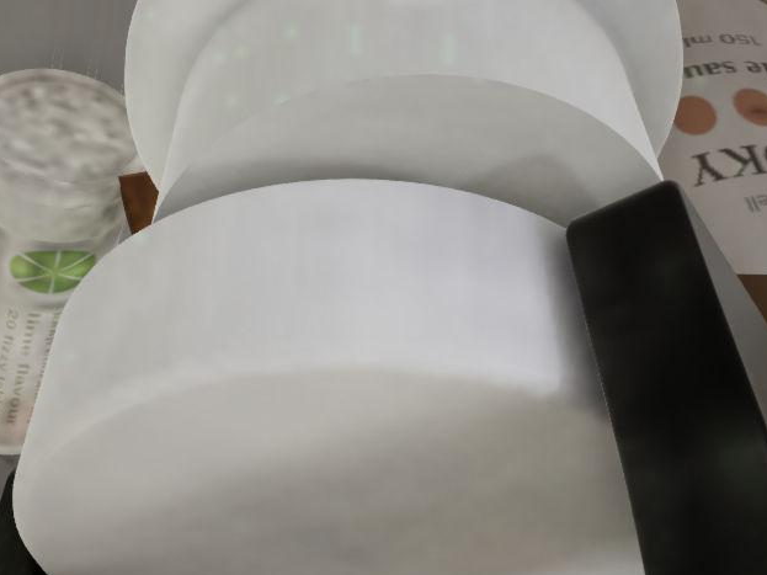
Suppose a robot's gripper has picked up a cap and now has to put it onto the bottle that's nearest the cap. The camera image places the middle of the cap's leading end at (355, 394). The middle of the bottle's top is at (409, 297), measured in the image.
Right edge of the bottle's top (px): (678, 292)
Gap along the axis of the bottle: 4.2 mm
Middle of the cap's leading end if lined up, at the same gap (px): (411, 339)
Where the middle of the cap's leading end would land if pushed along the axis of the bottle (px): (355, 353)
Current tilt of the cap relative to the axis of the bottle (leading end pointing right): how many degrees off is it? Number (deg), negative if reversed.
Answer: 0
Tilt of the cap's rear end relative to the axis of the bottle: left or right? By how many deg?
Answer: 0 deg
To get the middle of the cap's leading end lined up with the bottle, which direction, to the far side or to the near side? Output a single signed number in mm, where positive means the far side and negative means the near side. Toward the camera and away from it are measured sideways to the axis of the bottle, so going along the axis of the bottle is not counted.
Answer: -6.6
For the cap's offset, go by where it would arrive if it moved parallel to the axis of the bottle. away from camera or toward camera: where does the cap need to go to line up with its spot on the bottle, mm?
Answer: toward camera, 6.6 mm
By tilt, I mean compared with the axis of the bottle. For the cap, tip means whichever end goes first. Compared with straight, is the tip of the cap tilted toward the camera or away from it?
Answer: The tip is tilted 2° toward the camera.
